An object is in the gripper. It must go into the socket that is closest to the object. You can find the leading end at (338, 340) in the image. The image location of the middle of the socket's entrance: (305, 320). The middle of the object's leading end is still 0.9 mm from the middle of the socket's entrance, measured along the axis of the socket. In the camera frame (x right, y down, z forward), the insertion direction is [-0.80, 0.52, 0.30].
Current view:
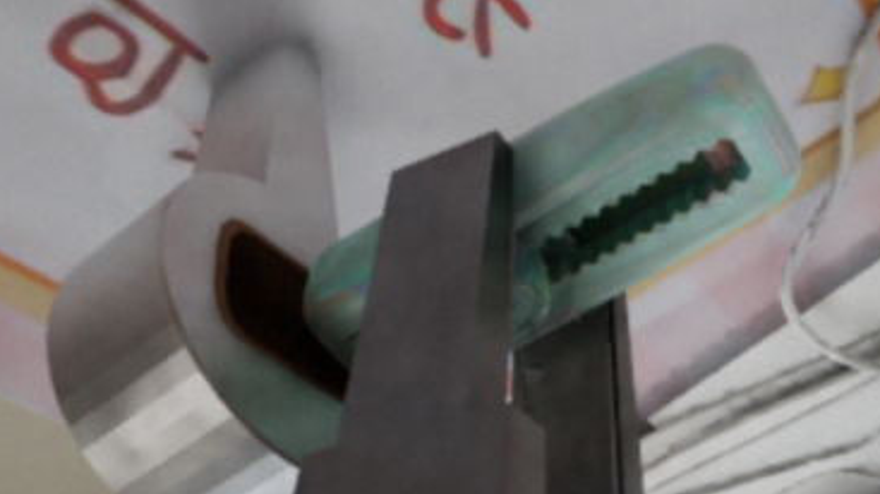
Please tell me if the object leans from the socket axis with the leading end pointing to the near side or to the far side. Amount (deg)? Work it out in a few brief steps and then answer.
If it were straight, the object would be seen about 61° from end-on
It's seen about 60° from end-on
Its rear end leans 61 - 60 = 1° to the near side, so its leading end points to the far side
Final answer: far side, 1°

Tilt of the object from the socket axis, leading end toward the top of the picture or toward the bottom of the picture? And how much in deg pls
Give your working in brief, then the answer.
Leading end at (338, 340)
50 mm back along its center line: (637, 178)
If it were straight, that would be at (623, 152)
The difference has a component of 29.3 px toward the bottom of the picture
At about 7.67 px/mm, that's 29.3 / 7.67 = 3.8 mm
Its rear end leans asin(3.8 / 50) = 4° that way, so its leading end points toward the top of the picture
Final answer: up, 4°

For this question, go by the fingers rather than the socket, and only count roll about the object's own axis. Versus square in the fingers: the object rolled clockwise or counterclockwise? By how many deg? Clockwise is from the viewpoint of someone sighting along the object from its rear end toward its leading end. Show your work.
Across its leading end, its midline runs from (298, 302) to (376, 375)
Square in the fingers, that would run from (296, 311) to (377, 366)
So it's rolled about 12° clockwise
Final answer: clockwise, 12°

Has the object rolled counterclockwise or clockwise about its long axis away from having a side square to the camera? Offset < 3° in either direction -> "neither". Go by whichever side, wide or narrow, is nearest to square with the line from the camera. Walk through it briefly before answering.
Across its leading end, its midline runs from (298, 302) to (376, 375)
Square to the camera, that would run from (309, 286) to (367, 393)
So it's rolled about 33° counterclockwise
Final answer: counterclockwise

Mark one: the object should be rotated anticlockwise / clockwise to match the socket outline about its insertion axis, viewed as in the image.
anticlockwise

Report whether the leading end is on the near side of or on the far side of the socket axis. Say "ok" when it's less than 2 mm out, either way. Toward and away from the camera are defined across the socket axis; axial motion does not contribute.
far side

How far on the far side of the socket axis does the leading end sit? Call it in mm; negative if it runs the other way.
3.1

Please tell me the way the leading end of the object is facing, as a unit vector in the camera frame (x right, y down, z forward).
[-0.84, 0.45, 0.32]

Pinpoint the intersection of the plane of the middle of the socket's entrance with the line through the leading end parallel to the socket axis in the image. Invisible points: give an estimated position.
(334, 343)
